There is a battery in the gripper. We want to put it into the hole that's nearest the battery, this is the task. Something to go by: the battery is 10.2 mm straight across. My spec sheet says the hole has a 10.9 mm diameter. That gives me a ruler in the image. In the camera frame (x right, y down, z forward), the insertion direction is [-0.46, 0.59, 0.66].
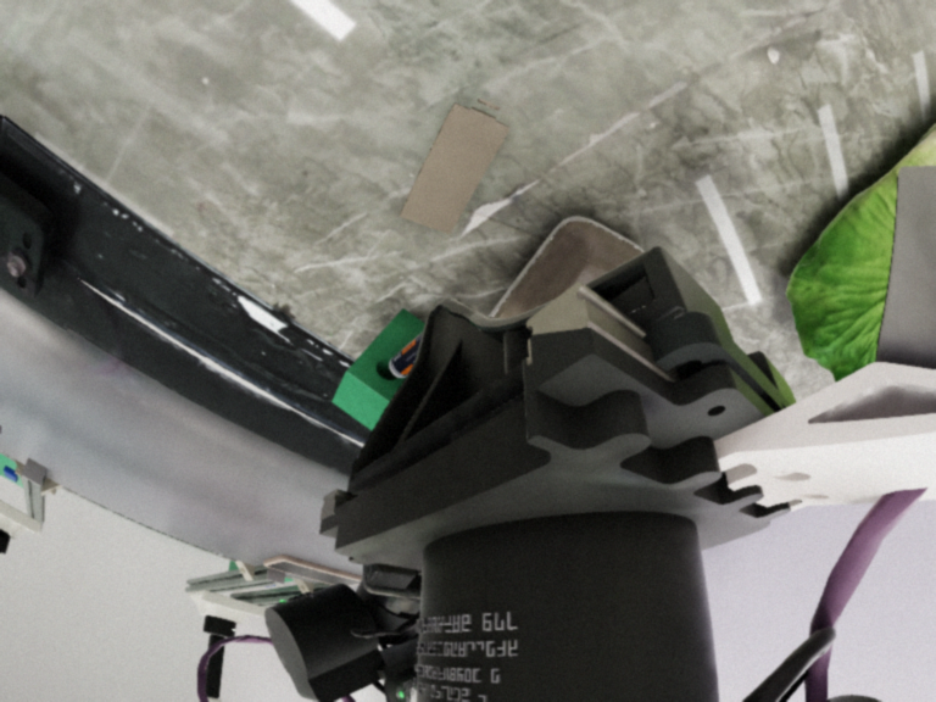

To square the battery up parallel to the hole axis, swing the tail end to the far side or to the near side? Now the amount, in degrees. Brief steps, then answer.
Leading end at (398, 367)
10 mm back along its center line: (410, 358)
If it were straight, that would be at (406, 354)
The difference has a component of 1.0 px to the near side
At about 1.72 px/mm, that's 1.0 / 1.72 = 0.6 mm
Its tail end leans asin(0.6 / 10) = 3° that way, so its leading end points to the far side
Final answer: 3° to the far side
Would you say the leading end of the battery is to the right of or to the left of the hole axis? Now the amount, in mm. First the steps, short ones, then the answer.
Leading end at (398, 367), hole at (387, 369)
Gap along the axis ≈ 2.6 mm
Pushed straight in, it lands at (396, 371)
Its miss has a component of 8.0 px right
Scale that way ≈ 2.28 px/mm
Offset = 8.0 / 2.28 = 3.5 mm
Final answer: 3.5 mm right
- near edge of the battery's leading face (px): (393, 375)
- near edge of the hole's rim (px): (382, 378)
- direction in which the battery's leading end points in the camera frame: [-0.61, 0.43, 0.66]
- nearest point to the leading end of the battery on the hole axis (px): (389, 366)
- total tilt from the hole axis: 13°
